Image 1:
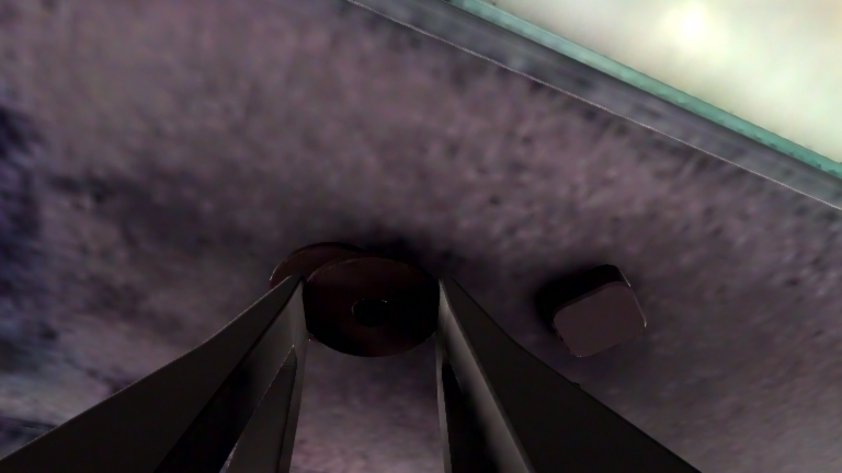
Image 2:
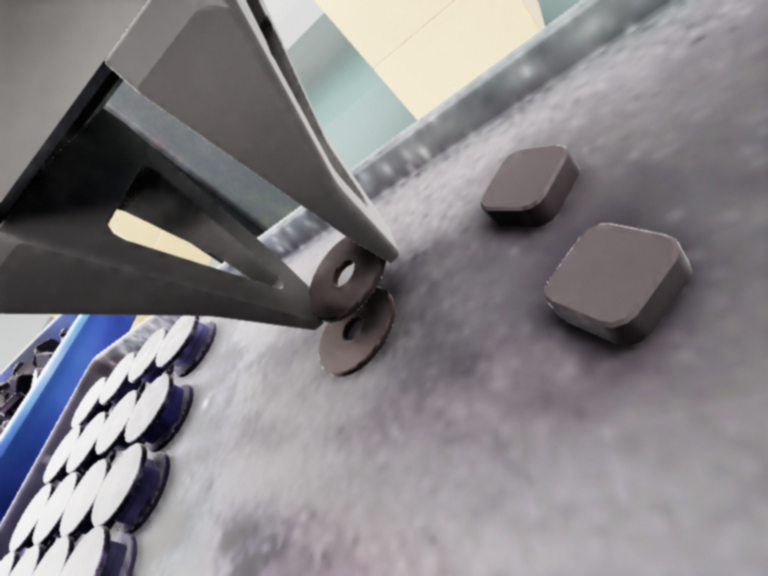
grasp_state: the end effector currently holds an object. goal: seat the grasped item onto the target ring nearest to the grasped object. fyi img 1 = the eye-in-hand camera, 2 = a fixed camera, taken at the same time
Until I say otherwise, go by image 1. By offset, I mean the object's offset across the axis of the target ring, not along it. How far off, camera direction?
7.8 mm too close to the camera.
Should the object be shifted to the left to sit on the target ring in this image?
Yes
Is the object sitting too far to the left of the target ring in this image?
No
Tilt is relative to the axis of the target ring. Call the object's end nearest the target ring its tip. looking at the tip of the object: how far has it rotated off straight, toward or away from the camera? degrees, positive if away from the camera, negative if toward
-5°
